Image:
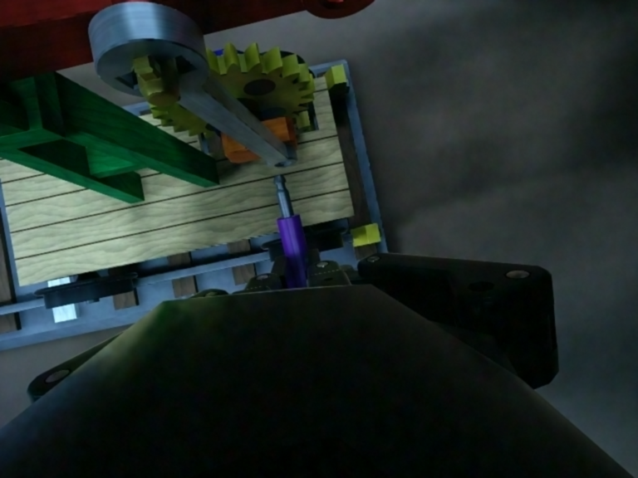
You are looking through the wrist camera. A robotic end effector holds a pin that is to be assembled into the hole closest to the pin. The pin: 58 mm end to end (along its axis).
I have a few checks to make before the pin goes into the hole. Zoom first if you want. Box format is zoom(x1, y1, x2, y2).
zoom(230, 150, 330, 250)
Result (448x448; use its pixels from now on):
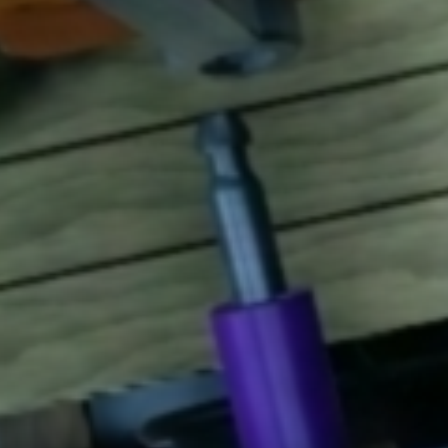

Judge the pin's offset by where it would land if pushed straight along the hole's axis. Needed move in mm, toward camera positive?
-2.8 mm

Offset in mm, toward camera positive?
2.8 mm

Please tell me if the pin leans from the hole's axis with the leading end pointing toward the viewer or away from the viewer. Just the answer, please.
Toward
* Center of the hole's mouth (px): (237, 62)
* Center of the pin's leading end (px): (216, 114)
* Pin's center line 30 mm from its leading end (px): (282, 391)
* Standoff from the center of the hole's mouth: 5.6 mm
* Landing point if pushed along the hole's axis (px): (205, 61)
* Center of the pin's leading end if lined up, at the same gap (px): (248, 114)
